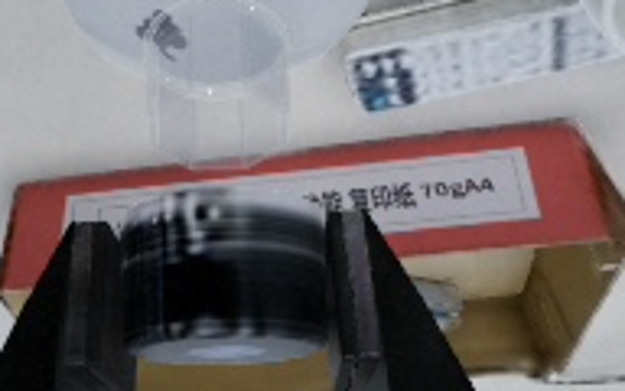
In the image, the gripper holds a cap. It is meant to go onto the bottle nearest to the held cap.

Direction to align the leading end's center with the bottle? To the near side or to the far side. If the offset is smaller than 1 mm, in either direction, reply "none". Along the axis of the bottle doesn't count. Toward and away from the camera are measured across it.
far side
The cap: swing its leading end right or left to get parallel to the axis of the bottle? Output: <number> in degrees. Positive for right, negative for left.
0
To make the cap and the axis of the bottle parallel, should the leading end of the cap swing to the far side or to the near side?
far side
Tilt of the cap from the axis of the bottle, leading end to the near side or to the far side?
near side
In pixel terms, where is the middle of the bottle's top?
(218, 132)
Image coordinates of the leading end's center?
(222, 219)
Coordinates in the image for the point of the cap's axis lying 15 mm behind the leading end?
(224, 316)
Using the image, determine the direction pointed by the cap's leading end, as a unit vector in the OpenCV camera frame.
[-0.02, -0.93, 0.38]
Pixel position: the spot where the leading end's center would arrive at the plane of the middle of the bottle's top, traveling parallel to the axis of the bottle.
(219, 118)
